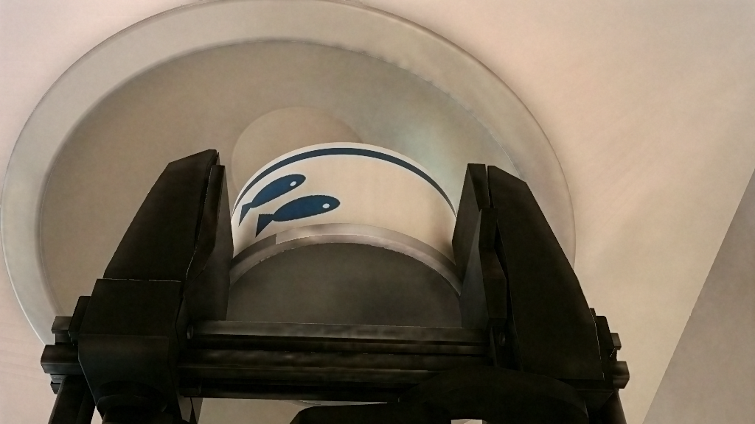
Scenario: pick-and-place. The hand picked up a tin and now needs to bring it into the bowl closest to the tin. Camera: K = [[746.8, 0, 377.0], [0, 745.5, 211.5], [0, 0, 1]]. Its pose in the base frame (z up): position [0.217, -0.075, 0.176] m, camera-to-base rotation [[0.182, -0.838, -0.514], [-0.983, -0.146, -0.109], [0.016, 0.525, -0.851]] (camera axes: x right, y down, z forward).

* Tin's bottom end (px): (345, 235)
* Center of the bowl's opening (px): (292, 279)
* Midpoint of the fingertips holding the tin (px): (348, 196)
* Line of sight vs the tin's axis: 46°
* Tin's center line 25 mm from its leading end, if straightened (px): (343, 293)
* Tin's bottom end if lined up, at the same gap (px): (290, 297)

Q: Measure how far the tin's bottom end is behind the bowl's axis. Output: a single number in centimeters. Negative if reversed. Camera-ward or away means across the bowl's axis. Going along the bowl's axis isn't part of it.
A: -2.24

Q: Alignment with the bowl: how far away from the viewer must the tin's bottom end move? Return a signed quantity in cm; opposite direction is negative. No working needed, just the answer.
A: +2.24

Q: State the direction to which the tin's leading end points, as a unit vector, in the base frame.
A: [0.21, 0.03, -0.98]

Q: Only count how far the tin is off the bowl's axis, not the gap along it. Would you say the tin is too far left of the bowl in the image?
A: No

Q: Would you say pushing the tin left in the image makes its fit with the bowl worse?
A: No

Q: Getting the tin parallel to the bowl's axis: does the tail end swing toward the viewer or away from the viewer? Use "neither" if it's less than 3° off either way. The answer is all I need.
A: Toward

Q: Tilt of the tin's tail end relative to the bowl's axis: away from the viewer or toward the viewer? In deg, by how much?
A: Away, 12°

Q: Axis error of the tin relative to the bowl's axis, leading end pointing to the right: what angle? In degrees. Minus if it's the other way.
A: -1

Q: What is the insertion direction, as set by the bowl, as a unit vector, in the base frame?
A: [0.00, 0.00, -1.00]
